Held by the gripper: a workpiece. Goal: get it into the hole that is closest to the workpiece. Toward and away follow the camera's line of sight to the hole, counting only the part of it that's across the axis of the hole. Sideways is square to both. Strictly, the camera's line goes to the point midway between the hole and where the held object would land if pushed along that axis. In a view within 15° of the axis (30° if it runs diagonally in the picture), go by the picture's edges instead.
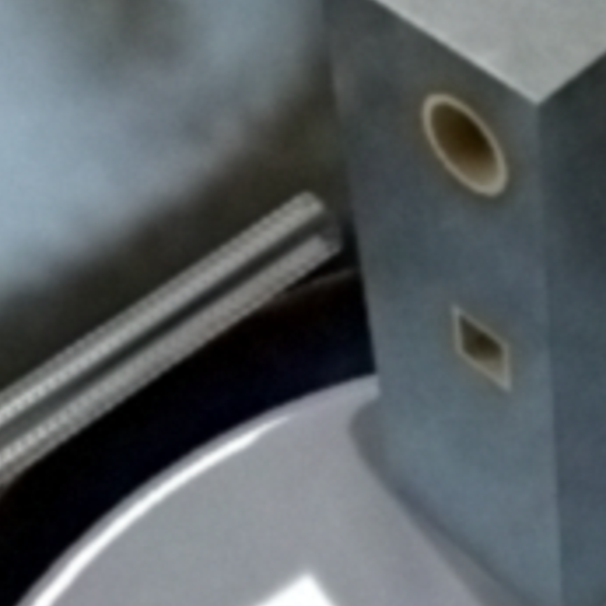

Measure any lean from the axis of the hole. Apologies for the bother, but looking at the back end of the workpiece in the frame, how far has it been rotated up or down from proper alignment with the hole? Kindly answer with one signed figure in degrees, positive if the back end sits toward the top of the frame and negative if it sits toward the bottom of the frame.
+2°
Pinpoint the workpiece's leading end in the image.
(321, 221)
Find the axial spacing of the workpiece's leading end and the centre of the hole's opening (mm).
18.0
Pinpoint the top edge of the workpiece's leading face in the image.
(302, 193)
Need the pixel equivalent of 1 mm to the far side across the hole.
3.8
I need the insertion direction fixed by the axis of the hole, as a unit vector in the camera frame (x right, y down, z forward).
[0.72, -0.48, 0.50]
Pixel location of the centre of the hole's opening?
(463, 144)
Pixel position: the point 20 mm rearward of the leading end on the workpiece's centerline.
(187, 312)
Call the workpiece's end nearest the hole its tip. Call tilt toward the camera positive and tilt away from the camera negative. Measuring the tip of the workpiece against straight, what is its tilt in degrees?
-3°
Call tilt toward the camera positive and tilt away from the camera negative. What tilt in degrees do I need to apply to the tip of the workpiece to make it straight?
+3°
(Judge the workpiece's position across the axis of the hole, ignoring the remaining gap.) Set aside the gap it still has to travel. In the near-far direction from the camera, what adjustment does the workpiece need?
Move it nearer the camera.
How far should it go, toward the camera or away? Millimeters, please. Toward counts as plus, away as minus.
+6.7 mm
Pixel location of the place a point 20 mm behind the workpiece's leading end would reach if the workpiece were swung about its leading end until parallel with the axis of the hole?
(189, 320)
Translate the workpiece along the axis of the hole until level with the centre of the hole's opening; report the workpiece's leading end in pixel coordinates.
(429, 140)
